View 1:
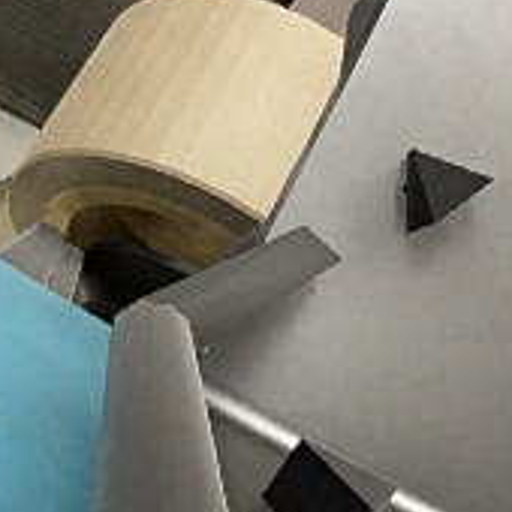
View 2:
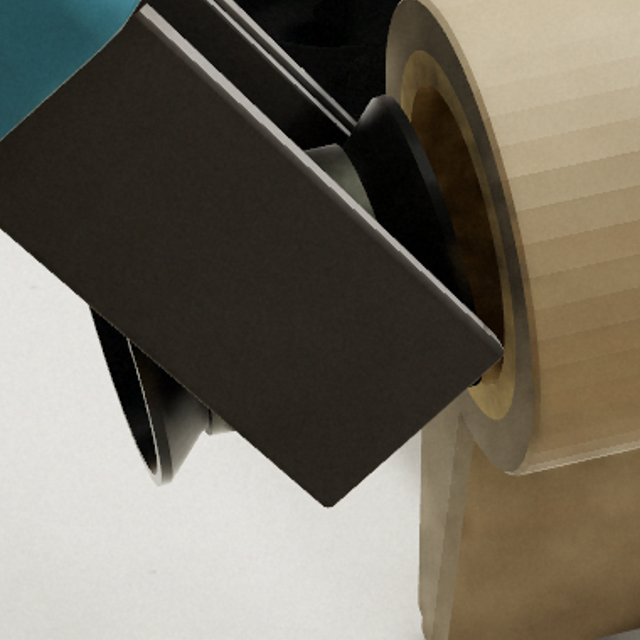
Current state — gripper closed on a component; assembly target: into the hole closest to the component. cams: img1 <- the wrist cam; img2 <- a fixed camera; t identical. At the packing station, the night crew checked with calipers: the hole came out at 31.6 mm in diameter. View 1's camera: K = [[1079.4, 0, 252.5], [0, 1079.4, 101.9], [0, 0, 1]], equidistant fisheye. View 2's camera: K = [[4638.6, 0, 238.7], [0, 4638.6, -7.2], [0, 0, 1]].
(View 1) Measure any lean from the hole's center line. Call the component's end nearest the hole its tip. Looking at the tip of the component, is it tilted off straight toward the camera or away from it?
Toward
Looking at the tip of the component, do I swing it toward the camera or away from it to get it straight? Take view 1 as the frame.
Away
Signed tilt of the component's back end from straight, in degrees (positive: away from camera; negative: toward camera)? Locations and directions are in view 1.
+6°
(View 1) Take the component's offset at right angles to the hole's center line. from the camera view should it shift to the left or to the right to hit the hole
to the left
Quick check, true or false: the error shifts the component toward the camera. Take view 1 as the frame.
True
